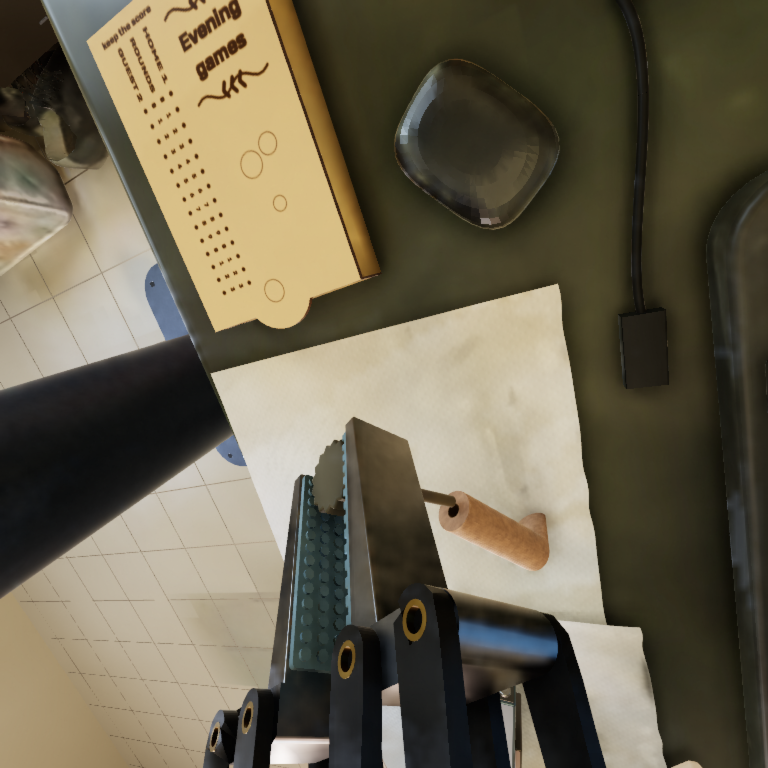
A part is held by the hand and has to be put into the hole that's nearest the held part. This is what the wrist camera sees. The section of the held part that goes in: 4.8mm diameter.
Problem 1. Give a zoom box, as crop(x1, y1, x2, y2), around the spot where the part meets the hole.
crop(400, 440, 500, 540)
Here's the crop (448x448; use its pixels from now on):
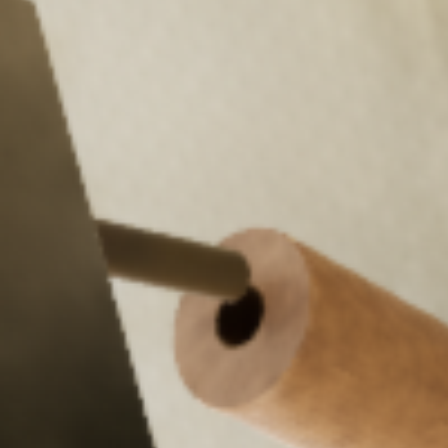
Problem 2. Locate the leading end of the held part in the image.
(233, 276)
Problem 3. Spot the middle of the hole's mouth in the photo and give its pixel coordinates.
(239, 315)
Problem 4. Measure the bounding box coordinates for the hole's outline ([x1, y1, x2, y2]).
[216, 285, 263, 346]
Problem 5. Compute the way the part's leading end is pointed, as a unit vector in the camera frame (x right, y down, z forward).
[0.78, 0.31, 0.54]
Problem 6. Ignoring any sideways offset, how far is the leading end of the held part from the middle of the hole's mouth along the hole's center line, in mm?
4.2 mm
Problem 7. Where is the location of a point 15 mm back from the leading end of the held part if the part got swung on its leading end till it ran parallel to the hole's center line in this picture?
(119, 215)
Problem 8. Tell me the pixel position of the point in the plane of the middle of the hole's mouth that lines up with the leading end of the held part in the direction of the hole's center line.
(264, 292)
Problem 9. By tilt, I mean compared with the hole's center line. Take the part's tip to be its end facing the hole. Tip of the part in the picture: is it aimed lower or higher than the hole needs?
higher
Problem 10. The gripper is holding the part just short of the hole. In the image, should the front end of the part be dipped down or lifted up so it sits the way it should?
down
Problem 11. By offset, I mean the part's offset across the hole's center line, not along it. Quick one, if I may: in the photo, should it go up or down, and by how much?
Down, 3.0 mm
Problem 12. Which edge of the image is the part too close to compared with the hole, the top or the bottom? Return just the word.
top
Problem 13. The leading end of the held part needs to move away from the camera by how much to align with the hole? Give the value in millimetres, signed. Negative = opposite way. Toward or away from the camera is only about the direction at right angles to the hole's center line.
1.8
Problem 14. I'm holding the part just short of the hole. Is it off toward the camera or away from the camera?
It's off toward the camera.
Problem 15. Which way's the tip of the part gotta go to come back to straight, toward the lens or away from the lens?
Toward
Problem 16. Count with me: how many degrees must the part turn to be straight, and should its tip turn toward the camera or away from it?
5 degrees, toward the camera.
